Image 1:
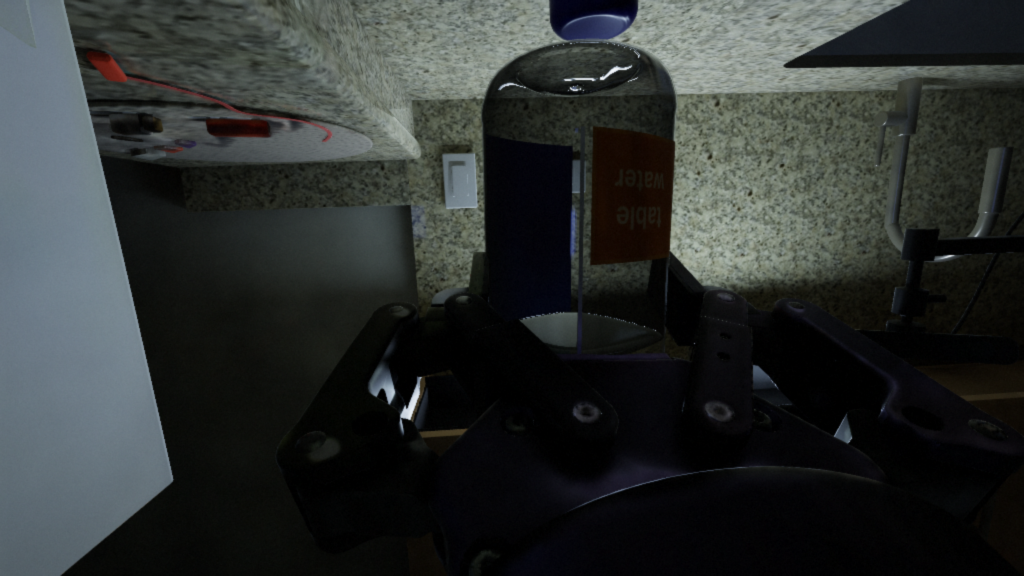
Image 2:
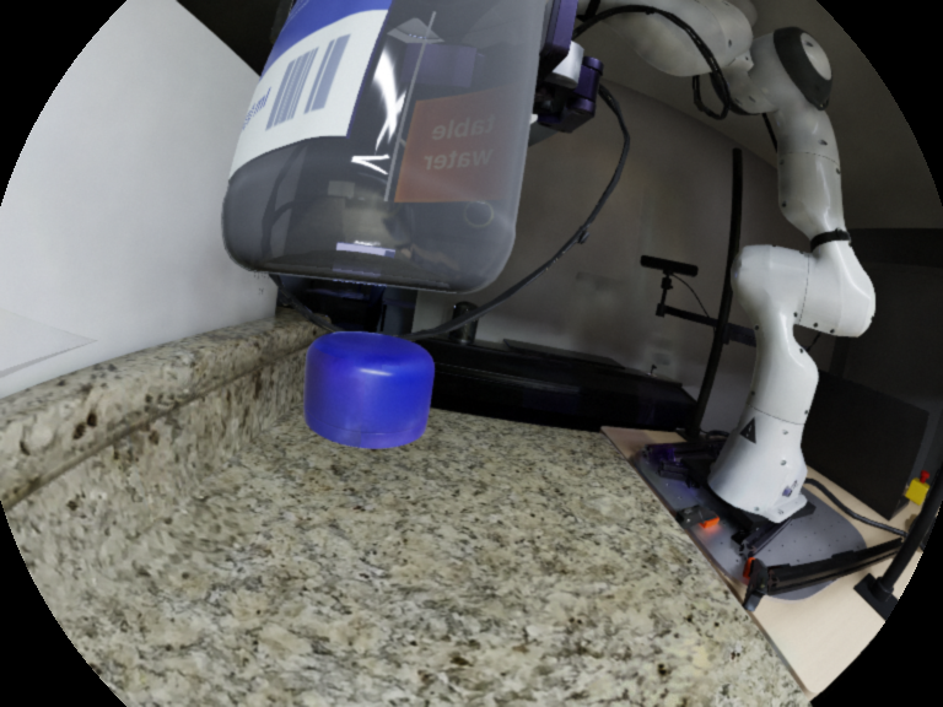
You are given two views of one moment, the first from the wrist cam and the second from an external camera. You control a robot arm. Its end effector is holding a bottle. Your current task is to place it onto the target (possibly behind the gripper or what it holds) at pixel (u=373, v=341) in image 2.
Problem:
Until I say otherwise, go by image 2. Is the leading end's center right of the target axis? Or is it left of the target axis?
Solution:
Left
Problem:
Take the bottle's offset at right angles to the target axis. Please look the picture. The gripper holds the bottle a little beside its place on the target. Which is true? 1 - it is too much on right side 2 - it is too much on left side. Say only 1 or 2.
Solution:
2
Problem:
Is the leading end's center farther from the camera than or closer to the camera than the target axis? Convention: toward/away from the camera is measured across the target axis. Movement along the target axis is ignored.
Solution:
Farther
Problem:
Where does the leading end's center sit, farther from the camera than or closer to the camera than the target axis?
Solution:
Farther
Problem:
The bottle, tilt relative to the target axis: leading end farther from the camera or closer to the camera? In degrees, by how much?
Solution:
1° closer
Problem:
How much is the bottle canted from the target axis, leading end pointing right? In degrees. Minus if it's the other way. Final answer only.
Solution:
1
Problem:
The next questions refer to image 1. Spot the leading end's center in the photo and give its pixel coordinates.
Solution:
(576, 69)
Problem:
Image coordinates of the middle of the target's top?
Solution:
(592, 30)
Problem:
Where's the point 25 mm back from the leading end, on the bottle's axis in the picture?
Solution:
(575, 142)
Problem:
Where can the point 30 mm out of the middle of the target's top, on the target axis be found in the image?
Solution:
(592, 119)
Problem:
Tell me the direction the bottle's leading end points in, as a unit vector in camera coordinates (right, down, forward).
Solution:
[-0.01, -0.99, -0.17]
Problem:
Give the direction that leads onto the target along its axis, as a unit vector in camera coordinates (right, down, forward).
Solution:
[-0.04, -0.98, -0.18]
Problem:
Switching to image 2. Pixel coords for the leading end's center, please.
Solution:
(356, 280)
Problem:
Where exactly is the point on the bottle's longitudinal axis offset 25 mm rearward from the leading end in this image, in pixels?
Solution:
(374, 176)
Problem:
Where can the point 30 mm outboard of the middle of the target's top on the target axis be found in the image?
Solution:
(394, 211)
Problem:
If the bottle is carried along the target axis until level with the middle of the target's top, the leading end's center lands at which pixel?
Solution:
(349, 336)
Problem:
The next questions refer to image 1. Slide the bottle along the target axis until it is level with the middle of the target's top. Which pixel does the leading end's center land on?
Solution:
(576, 29)
